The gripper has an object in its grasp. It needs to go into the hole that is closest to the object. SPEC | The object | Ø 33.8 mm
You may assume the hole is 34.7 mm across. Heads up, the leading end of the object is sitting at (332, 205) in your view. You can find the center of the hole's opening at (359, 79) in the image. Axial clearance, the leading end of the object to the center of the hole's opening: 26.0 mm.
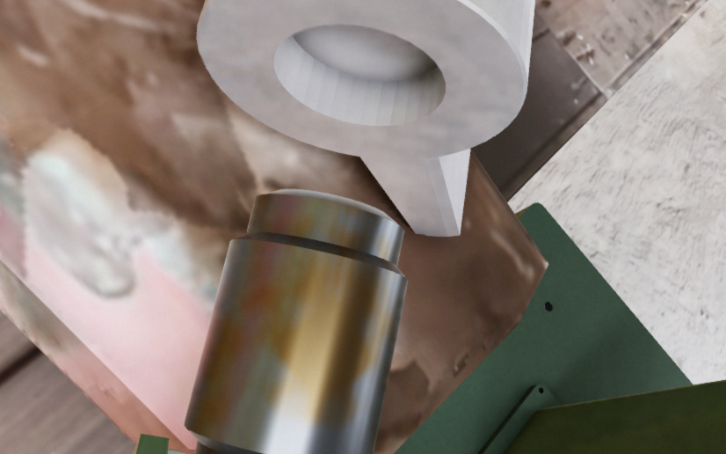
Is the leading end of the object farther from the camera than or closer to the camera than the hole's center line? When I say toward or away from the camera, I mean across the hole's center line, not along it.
farther

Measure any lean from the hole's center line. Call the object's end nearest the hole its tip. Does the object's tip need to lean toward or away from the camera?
It needs to lean away from the camera.

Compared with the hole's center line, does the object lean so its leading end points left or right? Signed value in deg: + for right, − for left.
1

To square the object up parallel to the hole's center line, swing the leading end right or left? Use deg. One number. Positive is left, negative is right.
1

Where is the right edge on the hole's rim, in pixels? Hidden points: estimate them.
(443, 98)

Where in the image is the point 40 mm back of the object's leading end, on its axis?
(283, 419)

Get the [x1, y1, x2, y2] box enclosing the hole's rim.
[273, 24, 445, 125]

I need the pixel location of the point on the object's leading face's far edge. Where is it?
(330, 217)

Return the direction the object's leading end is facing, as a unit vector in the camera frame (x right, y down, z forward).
[0.21, -0.95, 0.21]

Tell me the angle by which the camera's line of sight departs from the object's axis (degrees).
80°

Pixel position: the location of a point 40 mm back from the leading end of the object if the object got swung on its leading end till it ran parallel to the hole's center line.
(287, 419)

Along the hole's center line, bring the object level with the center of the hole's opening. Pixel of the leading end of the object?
(355, 92)
